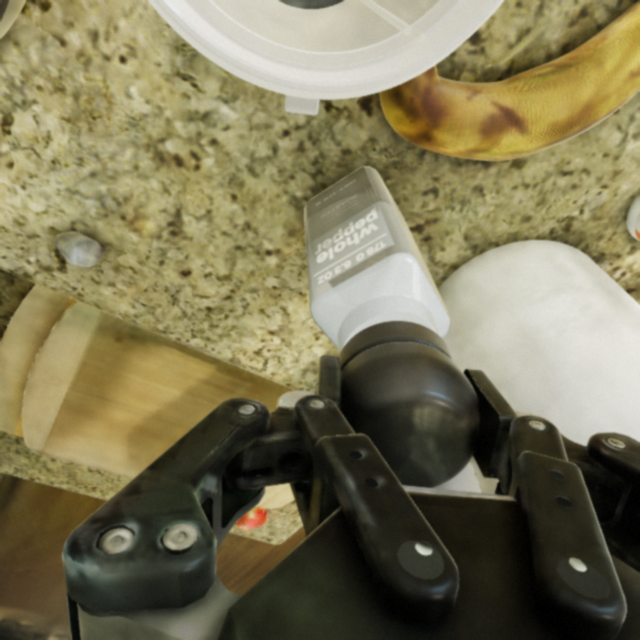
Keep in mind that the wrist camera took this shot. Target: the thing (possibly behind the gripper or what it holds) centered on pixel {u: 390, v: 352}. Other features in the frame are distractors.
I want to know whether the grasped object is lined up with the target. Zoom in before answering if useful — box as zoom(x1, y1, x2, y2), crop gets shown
zoom(230, 280, 490, 540)
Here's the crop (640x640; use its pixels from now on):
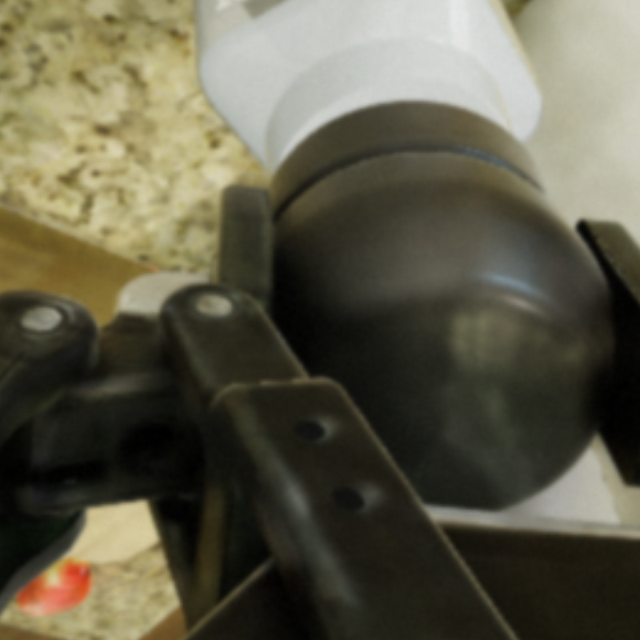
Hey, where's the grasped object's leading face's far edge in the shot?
(431, 332)
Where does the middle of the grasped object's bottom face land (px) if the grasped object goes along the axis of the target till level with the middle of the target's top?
(391, 179)
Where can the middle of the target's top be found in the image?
(396, 179)
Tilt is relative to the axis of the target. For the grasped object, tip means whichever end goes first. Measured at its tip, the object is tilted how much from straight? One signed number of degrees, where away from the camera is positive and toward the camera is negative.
+9°
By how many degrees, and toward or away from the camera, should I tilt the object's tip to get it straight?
9 degrees, toward the camera.
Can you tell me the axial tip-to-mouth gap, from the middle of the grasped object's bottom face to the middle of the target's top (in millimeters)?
11.1 mm
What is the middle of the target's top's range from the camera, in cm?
19.0 cm
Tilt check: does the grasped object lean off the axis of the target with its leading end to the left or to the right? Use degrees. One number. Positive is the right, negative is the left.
+3
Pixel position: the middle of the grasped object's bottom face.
(403, 224)
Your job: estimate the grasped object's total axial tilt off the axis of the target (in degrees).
10 degrees
